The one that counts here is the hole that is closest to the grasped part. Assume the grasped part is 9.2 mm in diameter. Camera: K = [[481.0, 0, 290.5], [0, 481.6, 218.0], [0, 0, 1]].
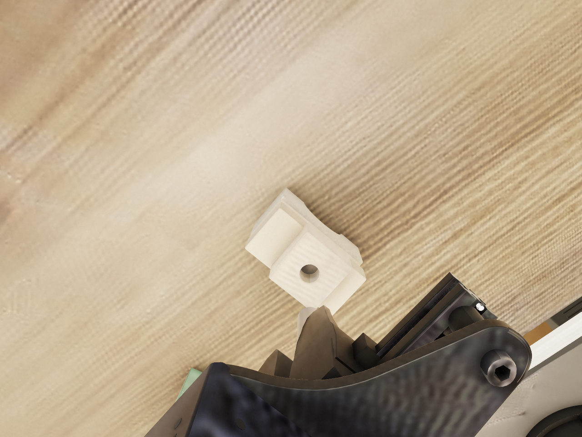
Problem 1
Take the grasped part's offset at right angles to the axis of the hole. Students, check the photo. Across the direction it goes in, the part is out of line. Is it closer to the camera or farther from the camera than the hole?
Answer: Closer
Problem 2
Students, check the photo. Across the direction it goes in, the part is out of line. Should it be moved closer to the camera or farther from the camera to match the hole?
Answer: Farther
